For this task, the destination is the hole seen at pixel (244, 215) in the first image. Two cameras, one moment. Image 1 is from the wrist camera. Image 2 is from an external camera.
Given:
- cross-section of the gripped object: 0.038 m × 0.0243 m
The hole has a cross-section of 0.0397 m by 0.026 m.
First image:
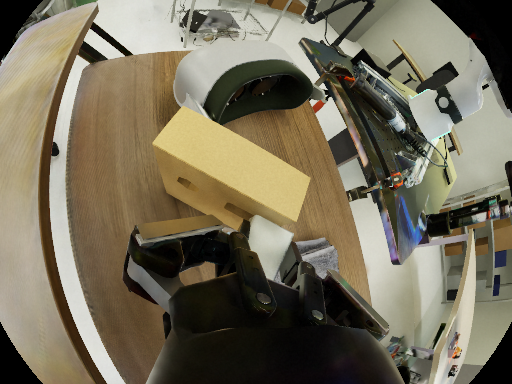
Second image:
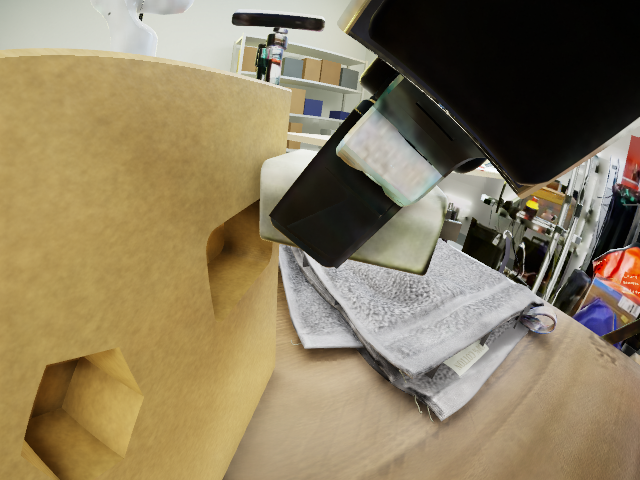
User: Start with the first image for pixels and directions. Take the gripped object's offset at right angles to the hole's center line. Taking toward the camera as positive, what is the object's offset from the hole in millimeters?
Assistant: 5.5 mm

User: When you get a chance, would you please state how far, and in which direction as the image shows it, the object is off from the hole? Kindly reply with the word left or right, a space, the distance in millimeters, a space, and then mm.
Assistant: right 25.1 mm

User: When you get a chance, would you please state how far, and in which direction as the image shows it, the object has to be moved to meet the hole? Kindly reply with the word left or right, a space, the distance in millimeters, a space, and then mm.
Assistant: left 25.1 mm

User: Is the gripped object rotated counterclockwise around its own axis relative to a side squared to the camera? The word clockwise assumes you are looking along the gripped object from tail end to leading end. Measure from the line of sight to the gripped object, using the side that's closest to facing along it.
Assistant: no

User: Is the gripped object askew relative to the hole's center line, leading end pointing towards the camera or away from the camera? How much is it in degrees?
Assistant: towards, 1 degree

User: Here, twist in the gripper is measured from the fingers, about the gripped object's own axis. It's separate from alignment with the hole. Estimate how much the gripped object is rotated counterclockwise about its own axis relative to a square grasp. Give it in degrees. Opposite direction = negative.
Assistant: -7

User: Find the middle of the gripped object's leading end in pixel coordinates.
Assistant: [271, 224]

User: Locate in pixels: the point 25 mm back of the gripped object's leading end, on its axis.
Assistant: [260, 251]

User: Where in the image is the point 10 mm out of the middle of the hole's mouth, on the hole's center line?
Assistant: [240, 225]

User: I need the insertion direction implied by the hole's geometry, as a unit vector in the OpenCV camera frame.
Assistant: [0.38, -0.84, 0.39]

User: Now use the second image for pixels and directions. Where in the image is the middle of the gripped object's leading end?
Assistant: [279, 189]

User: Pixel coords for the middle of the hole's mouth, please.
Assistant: [247, 251]

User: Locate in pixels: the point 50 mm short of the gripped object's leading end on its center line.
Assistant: [431, 220]

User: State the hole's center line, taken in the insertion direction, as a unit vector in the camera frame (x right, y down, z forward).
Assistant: [-0.97, -0.19, 0.15]

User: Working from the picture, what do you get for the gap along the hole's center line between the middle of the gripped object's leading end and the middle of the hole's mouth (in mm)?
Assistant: 0.2 mm

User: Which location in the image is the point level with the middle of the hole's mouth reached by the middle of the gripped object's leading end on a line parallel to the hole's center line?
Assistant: [278, 189]

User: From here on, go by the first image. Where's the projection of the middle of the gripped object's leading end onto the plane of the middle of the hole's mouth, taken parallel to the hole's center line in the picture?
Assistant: [271, 224]
